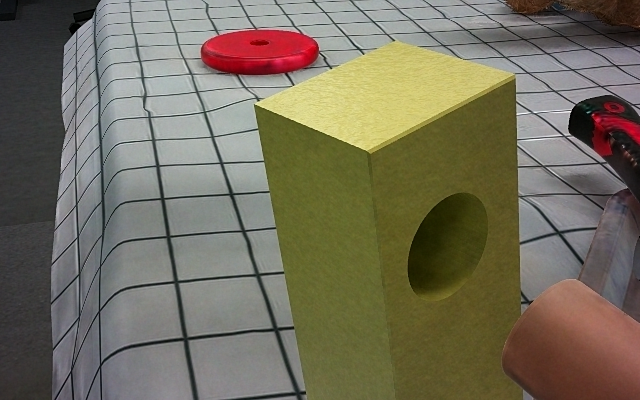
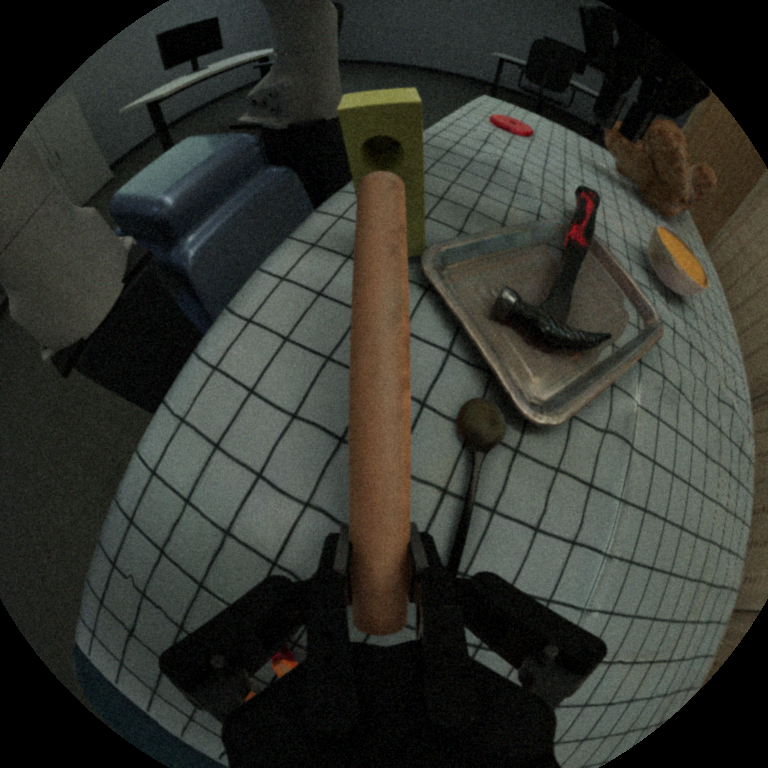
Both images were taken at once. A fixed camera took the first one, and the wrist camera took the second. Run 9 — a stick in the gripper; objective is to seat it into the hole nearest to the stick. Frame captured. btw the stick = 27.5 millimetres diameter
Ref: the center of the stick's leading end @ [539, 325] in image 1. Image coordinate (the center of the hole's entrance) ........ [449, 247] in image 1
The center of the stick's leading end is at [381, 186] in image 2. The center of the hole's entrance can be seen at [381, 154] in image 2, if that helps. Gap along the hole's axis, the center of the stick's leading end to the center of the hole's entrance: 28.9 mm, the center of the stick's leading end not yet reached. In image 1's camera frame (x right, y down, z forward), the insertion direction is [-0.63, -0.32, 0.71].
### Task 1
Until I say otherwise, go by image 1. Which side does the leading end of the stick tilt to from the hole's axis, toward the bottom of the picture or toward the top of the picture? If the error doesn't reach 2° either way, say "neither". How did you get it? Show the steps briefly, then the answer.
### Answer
Leading end at [539, 325]
10 mm back along its center line: [573, 352]
If it were straight, that would be at [575, 344]
The difference has a component of 7.9 px toward the bottom of the picture
At about 4.45 px/mm, that's 7.9 / 4.45 = 1.8 mm
Its back end leans asin(1.8 / 10) = 10° that way, so its leading end points toward the top of the picture
=> Up

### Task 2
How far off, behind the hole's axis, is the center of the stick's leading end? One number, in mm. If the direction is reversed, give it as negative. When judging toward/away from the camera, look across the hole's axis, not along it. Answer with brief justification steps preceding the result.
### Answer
Image 1: leading end at [539, 325], hole at [449, 247]
Image 2: leading end at [381, 186], hole at [381, 154]
Let g be the gap along the axis, d the offset away from image 1's camera, and s the offset downward in image 1
s ≈ 7.1 mm
In image 1 it looks 26.5 mm out along the axis: 0.81 g + 0.59 d - 0.01 s = 26.5
In image 2 it looks -0.1 mm across the axis (right is positive): 0.79 d - 0.62 s = -0.1
Solving: g = 28.8 mm, d = 5.4 mm
=> 5.4

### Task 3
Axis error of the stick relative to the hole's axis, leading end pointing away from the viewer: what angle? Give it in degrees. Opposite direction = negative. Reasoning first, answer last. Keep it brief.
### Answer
If it were straight, the stick would be seen about 61° from end-on
It's seen about 69° from end-on
Its back end leans 69 - 61 = 8° away from the viewer, so its leading end points toward the viewer
=> -8

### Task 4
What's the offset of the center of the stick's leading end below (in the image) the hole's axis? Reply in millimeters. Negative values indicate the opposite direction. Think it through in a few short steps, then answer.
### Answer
Leading end at [539, 325], hole at [449, 247]
Gap along the axis ≈ 28.9 mm
Pushed straight in, it lands at [448, 278]
Its miss has a component of 28.3 px toward the bottom of the picture
Scale that way ≈ 3.97 px/mm
Offset = 28.3 / 3.97 = 7.1 mm
=> 7.1
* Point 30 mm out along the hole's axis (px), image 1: [546, 294]
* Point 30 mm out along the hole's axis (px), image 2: [381, 174]
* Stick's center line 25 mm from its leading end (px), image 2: [381, 216]
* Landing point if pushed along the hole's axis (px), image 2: [381, 165]

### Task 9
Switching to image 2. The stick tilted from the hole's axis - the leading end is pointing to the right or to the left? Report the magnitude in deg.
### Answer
0°
